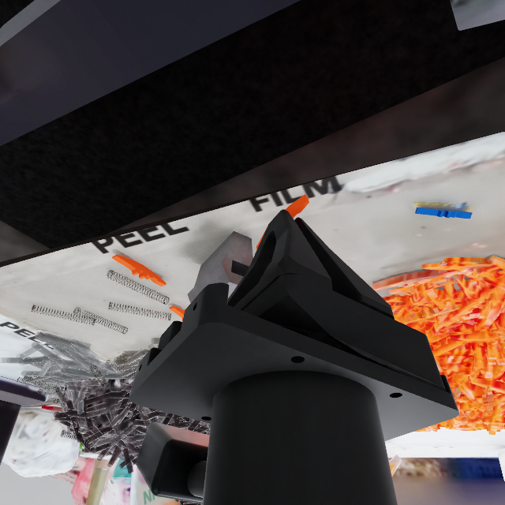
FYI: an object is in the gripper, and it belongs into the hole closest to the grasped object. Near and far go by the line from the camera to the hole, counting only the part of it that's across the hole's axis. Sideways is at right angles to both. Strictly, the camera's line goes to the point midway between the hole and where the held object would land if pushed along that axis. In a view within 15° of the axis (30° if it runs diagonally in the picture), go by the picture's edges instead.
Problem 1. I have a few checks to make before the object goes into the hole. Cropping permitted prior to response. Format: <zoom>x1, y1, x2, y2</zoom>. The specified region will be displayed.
<zoom>200, 210, 300, 310</zoom>
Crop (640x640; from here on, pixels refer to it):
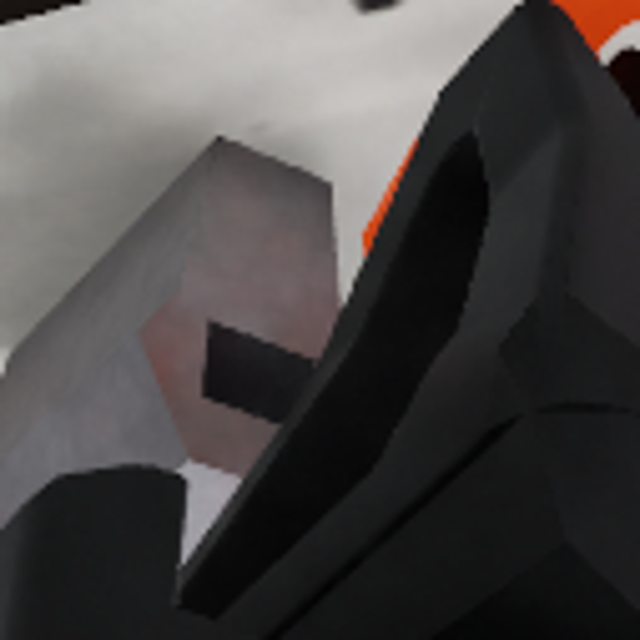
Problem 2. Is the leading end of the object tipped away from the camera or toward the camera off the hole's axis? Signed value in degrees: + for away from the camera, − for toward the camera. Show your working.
Leading end at (369, 258)
30 mm back along its center line: (559, 64)
If it were straight, that would be at (560, 90)
The difference has a component of 18.1 px away from the camera
At about 7.13 px/mm, that's 18.1 / 7.13 = 2.5 mm
Its back end leans asin(2.5 / 30) = 5° that way, so its leading end points toward the camera
=> -5
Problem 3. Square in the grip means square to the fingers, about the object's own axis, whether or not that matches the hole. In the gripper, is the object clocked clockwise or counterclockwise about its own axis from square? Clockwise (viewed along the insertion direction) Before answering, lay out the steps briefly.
Across its leading end, its midline runs from (361, 256) to (378, 261)
Square in the fingers, that would run from (361, 254) to (378, 262)
So it's rolled about 10° counterclockwise
=> Counterclockwise
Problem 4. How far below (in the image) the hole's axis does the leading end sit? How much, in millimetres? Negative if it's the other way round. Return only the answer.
-1.7
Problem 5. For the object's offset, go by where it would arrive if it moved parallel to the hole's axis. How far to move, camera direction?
4.3 mm toward the camera.
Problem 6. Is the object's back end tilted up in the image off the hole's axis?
Yes
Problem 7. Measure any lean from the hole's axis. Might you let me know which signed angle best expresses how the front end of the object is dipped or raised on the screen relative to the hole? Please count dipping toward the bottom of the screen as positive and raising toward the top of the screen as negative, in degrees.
+3°
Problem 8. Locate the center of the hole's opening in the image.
(259, 377)
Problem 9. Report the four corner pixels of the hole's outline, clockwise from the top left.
(208, 319), (315, 360), (310, 436), (201, 396)
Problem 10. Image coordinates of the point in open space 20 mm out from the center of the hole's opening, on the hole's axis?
(369, 282)
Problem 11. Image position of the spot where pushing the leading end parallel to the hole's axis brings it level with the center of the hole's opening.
(273, 344)
